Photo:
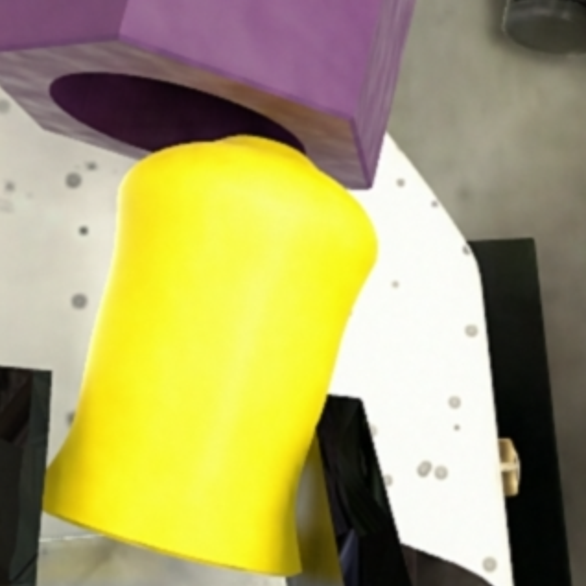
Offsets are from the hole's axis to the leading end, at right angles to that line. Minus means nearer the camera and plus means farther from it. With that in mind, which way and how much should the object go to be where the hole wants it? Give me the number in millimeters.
+9 mm

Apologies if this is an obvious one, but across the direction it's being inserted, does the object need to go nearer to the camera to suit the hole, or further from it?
further

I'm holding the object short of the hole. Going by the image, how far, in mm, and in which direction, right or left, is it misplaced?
12 mm, right

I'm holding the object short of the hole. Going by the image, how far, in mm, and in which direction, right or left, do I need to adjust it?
12 mm, left

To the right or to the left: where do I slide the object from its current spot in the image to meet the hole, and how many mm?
To the left, 12 mm

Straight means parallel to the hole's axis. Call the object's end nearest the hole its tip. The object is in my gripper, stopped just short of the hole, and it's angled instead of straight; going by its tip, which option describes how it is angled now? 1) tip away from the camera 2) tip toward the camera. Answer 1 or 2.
2

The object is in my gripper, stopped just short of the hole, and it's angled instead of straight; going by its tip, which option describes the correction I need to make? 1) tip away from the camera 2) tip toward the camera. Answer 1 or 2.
1

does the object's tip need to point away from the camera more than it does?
yes
